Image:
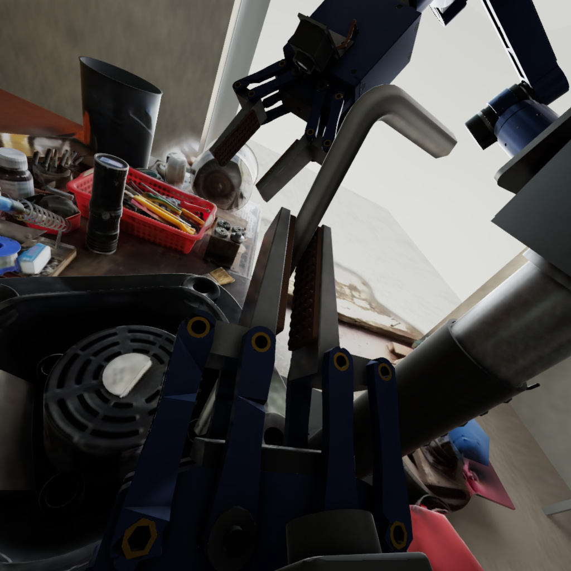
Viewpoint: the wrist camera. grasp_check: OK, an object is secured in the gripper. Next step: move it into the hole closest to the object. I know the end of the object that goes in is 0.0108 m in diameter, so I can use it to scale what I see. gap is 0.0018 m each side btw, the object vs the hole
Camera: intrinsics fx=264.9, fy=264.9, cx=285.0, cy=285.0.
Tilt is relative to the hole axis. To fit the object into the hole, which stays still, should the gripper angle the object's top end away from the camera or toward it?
Angle the top end 5 degrees toward the camera.

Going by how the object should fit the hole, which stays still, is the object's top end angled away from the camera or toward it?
The top end is angled 5 degrees away from the camera.
